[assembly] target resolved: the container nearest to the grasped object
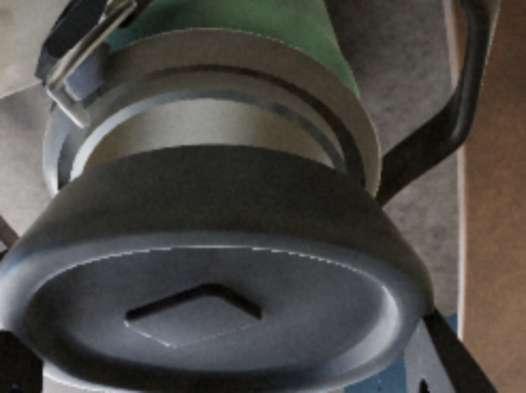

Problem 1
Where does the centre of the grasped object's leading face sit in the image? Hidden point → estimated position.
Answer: (206, 262)
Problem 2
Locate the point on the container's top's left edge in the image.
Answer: (69, 203)
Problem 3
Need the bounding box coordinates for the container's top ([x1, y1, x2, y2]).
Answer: [68, 91, 348, 292]
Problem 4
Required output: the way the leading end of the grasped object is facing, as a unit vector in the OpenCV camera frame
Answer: [0.01, -0.82, 0.57]
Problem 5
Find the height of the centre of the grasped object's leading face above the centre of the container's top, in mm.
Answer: 19.6
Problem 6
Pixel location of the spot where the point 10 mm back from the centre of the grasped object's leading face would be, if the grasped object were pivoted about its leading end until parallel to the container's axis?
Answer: (205, 300)
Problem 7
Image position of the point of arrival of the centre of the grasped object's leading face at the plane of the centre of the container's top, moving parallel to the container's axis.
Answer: (209, 198)
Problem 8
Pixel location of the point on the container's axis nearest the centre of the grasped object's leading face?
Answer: (206, 273)
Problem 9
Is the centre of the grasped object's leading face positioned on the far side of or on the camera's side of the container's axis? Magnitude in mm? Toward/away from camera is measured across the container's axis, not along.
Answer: 3.8 mm to the camera's side
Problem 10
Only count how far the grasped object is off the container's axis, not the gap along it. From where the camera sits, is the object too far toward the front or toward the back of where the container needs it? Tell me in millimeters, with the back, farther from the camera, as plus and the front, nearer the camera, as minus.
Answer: -3.8 mm
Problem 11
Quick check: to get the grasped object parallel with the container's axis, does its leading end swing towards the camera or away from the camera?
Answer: Away
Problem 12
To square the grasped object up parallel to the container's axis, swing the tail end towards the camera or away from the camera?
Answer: Towards
